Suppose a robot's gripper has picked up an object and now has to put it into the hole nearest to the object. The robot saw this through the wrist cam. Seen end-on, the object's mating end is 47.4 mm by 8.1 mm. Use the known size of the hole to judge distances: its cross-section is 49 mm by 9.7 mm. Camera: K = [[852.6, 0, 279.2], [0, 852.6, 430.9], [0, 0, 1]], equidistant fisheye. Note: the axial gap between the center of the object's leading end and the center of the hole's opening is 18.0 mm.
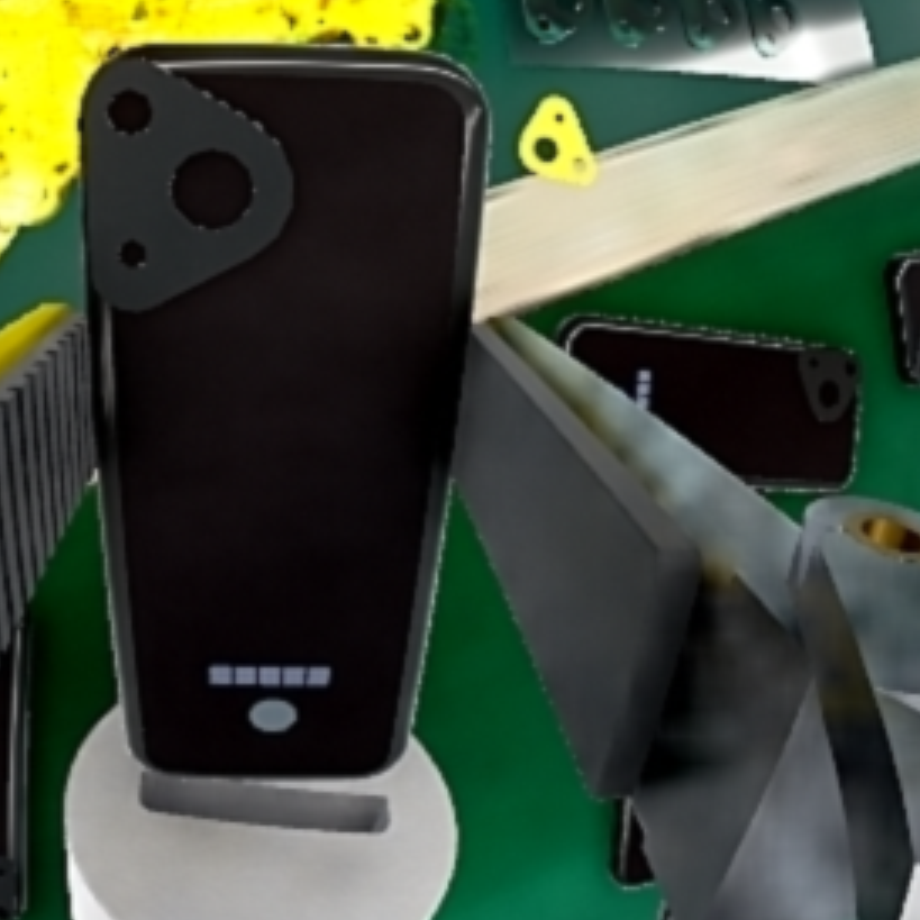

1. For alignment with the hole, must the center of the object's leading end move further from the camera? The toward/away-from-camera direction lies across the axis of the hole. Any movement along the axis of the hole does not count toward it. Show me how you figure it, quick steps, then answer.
Leading end at (266, 770), hole at (265, 805)
Gap along the axis ≈ 18.0 mm
Pushed straight in, it lands at (253, 824)
Its miss has a component of 21.1 px nearer to the camera
Scale that way ≈ 4.2 px/mm
Offset = 21.1 / 4.2 = 5.0 mm
Answer: yes
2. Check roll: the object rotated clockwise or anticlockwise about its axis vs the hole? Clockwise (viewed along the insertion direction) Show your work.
Across its leading end, its midline runs from (153, 767) to (380, 769)
Matched to the hole, that would run from (153, 764) to (380, 771)
So it's rolled about 2° anticlockwise
Answer: anticlockwise
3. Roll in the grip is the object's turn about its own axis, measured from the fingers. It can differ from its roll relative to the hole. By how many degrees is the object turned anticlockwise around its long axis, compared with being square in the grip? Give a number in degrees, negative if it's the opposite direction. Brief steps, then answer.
Across its leading end, its midline runs from (153, 767) to (380, 769)
Square in the fingers, that would run from (153, 765) to (380, 771)
So it's rolled about 1° anticlockwise
Answer: 1
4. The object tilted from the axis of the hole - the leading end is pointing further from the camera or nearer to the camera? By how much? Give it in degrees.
3° nearer
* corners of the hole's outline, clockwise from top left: (142, 770), (387, 796), (390, 835), (135, 809)
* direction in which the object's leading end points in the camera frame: [-0.03, 0.89, 0.45]
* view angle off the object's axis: 41°
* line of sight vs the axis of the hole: 35°
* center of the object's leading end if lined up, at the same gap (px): (279, 750)
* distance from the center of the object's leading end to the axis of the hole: 5.2 mm
